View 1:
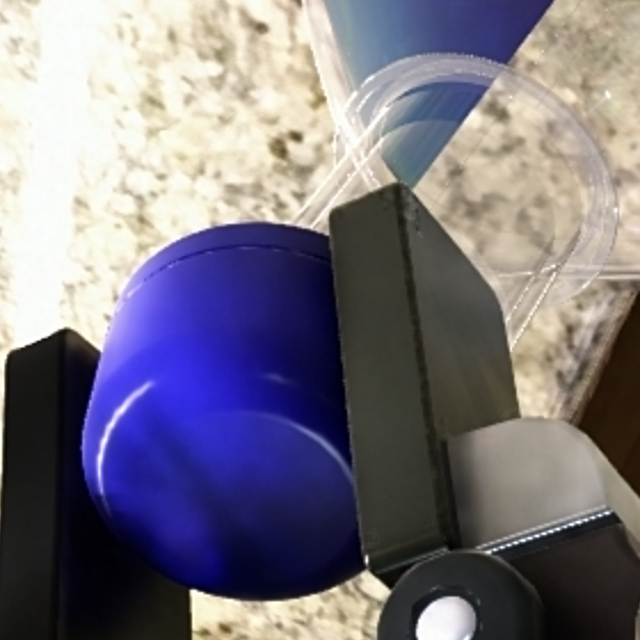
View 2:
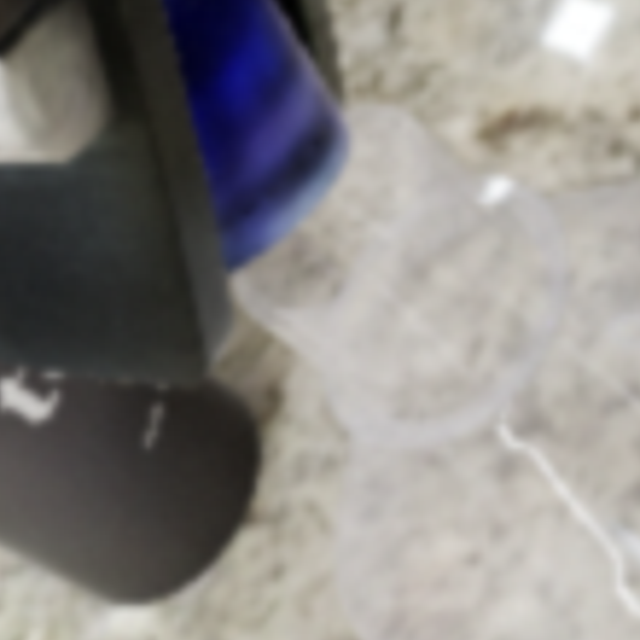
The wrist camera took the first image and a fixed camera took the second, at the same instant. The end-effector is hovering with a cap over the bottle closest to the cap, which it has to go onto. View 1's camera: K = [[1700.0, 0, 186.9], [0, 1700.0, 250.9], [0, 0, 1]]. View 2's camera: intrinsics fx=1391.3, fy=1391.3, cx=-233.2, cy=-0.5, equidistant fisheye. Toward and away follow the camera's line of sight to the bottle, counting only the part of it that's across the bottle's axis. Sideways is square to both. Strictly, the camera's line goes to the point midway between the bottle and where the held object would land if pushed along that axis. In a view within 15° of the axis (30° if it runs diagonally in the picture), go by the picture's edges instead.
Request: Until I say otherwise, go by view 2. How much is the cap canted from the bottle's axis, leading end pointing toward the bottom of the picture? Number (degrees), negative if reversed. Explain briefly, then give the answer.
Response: Leading end at [207, 208]
10 mm back along its center line: [155, 122]
If it were straight, that would be at [135, 153]
The difference has a component of 36.8 px toward the top of the picture
At about 11.05 px/mm, that's 36.8 / 11.05 = 3.3 mm
Its rear end leans asin(3.3 / 10) = 19° that way, so its leading end points toward the bottom of the picture
Answer: 19
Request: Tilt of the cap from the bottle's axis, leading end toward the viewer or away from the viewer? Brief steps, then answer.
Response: If it were straight, the cap would be seen about 56° from end-on
It's seen about 67° from end-on
Its rear end leans 67 - 56 = 11° away from the viewer, so its leading end points toward the viewer
Answer: Toward
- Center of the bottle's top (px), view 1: [390, 302]
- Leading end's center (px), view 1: [267, 356]
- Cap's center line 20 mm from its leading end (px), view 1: [243, 495]
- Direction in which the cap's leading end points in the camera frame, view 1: [0.14, -0.55, 0.82]
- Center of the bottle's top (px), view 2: [326, 212]
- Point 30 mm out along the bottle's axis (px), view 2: [121, 44]
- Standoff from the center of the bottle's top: 12.8 mm
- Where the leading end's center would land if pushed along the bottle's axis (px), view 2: [290, 273]
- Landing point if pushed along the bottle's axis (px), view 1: [326, 279]
